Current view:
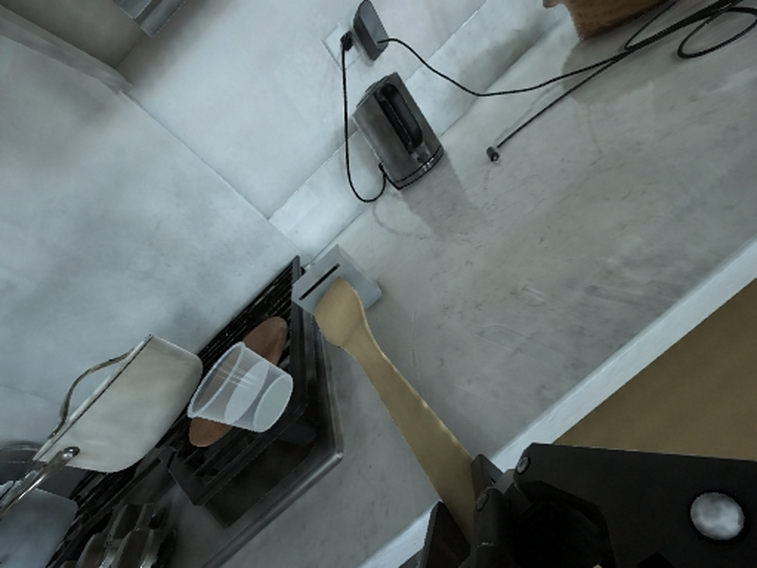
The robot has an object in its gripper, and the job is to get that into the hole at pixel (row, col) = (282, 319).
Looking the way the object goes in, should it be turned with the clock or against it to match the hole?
With it
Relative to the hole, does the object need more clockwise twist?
Yes.
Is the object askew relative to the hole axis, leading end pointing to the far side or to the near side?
Far side
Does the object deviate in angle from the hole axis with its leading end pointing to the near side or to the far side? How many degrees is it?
Far side, 5°
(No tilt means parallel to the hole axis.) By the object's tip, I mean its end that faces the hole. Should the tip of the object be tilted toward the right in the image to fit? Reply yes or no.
yes
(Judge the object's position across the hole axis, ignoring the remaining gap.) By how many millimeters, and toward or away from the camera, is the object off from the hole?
14 mm away from the camera.
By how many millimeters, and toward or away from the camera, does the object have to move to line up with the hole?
14 mm toward the camera.
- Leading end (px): [326, 293]
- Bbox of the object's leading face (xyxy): [313, 276, 339, 311]
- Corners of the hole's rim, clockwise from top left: [300, 296], [335, 265], [337, 267], [303, 298]
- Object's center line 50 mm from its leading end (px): [338, 311]
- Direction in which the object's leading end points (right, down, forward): [-0.45, -0.35, 0.82]
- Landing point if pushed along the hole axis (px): [325, 291]
